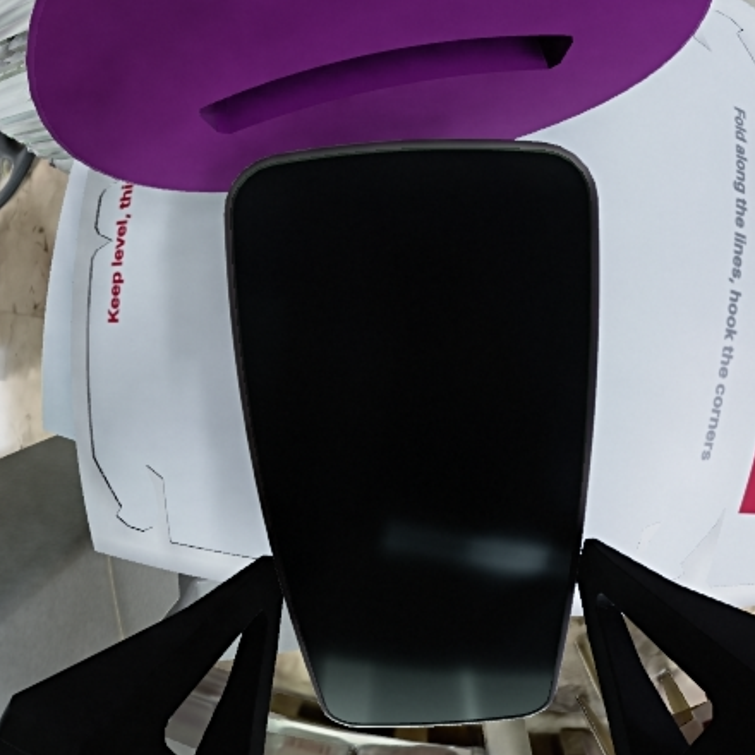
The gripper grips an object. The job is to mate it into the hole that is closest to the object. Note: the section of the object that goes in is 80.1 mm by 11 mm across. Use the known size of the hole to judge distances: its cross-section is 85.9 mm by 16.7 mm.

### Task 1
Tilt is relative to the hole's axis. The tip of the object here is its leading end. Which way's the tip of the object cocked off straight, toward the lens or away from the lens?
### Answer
Toward

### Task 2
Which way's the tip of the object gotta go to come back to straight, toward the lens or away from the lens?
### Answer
Away

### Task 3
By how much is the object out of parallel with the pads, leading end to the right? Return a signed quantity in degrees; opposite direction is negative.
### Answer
-1.2

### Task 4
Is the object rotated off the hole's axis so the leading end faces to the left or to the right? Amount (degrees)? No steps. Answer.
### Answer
10.6° right

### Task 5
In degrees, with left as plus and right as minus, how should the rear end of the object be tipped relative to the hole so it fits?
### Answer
-10.6°

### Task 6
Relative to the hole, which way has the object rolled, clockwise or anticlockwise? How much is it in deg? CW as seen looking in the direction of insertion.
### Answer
1.2° anticlockwise

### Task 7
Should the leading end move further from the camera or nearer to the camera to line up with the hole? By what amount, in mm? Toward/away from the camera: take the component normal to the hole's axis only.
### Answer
1.7 mm further

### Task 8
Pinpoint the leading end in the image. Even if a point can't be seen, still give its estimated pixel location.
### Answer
(408, 144)

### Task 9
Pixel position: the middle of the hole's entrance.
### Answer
(387, 70)

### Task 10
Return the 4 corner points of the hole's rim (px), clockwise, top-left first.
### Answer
(194, 111), (577, 35), (556, 69), (222, 136)

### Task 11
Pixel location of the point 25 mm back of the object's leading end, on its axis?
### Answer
(411, 255)

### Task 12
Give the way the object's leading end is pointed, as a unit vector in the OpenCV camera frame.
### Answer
[-0.03, -0.94, -0.33]

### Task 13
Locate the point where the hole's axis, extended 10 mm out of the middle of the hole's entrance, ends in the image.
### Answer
(395, 104)

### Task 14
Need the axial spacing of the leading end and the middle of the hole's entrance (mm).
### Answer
21.6

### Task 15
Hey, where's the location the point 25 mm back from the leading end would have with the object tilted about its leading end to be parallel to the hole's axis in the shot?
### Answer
(433, 251)

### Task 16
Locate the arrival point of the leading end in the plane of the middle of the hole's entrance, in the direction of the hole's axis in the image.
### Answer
(388, 66)

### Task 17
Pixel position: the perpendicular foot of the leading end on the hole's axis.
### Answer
(406, 147)
